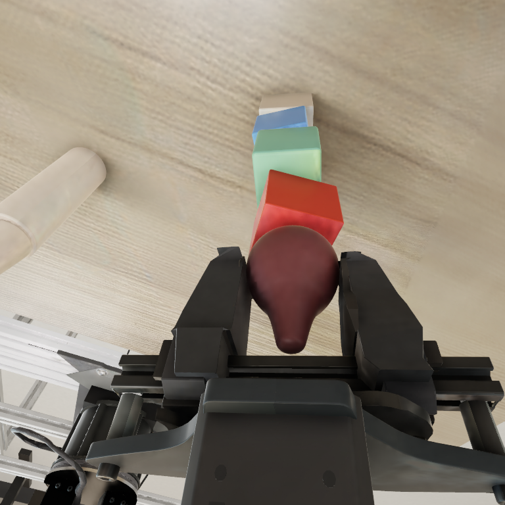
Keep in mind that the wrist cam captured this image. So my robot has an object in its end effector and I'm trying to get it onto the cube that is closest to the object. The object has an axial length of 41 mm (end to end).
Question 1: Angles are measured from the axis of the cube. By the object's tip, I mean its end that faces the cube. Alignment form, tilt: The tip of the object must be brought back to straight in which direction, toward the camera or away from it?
The tip must be brought back 3.3° away from the camera.
